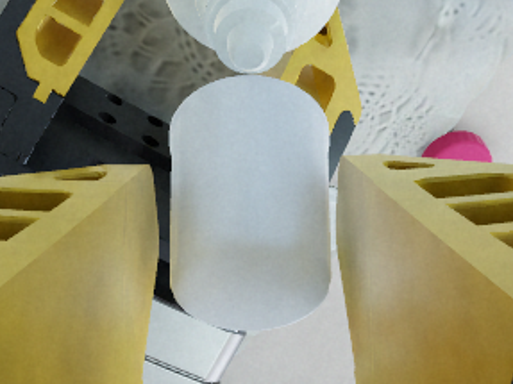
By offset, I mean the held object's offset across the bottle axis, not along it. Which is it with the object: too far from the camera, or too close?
Too far from the camera, 7.5 mm.
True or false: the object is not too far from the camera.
False
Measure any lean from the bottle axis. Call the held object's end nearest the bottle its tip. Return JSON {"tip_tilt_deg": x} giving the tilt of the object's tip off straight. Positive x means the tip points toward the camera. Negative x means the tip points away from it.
{"tip_tilt_deg": 10.6}
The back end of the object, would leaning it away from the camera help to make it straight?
No
